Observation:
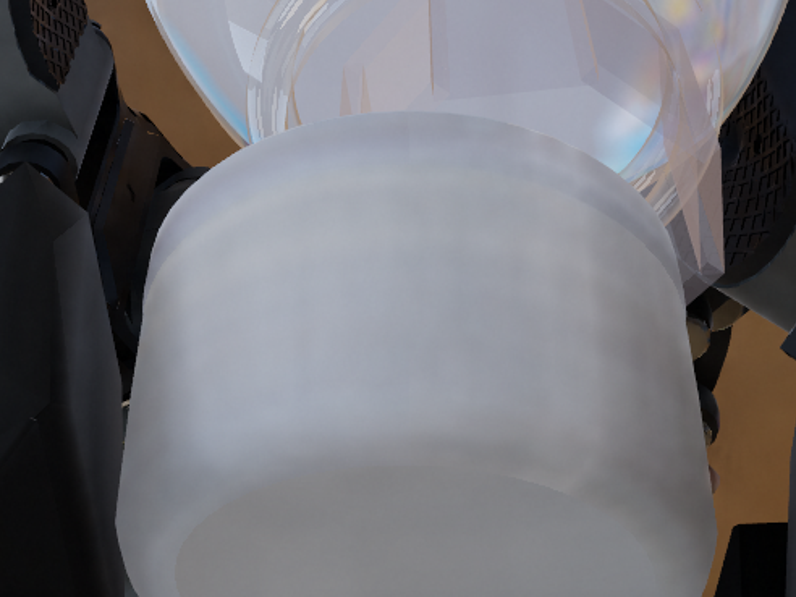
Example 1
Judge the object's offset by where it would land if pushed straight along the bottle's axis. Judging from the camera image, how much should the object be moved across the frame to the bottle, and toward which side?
7.3 mm toward the right

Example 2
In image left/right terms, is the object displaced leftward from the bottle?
Yes

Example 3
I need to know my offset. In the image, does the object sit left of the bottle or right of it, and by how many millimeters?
Left of it, 7.3 mm

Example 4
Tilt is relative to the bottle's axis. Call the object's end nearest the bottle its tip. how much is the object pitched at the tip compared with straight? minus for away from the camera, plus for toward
+12°

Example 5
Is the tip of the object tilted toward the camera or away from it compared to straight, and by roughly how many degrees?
Toward the camera, 12°

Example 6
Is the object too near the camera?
Yes

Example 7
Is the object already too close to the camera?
Yes
